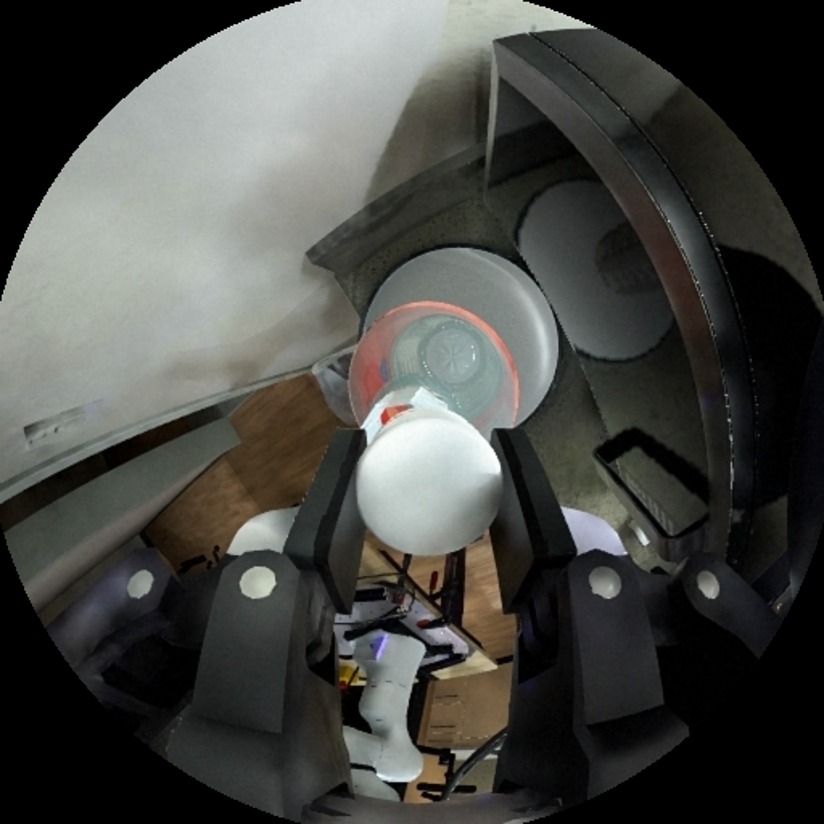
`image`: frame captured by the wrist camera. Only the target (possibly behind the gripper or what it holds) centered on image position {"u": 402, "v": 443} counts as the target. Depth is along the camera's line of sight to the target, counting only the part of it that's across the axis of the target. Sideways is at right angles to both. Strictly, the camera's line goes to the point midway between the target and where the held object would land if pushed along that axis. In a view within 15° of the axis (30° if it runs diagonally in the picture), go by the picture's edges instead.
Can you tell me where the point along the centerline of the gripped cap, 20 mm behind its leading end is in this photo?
[428, 493]
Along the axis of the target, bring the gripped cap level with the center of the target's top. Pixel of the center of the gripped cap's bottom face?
[429, 459]
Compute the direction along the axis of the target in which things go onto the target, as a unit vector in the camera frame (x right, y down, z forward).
[0.17, -0.26, 0.95]
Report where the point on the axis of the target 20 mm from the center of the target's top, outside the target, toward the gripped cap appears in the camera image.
[383, 478]
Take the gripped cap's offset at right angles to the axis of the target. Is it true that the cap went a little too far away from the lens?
Yes
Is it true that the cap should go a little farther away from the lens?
No
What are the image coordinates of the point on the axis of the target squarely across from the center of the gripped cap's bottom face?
[399, 449]
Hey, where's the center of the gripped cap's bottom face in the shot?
[427, 466]
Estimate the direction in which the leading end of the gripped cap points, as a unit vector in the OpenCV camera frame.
[0.04, -0.09, 0.99]
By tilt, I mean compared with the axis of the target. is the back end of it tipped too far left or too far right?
right
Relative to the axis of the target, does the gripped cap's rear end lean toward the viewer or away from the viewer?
Toward
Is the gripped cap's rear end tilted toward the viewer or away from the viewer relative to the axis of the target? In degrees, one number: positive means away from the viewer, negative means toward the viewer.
-12
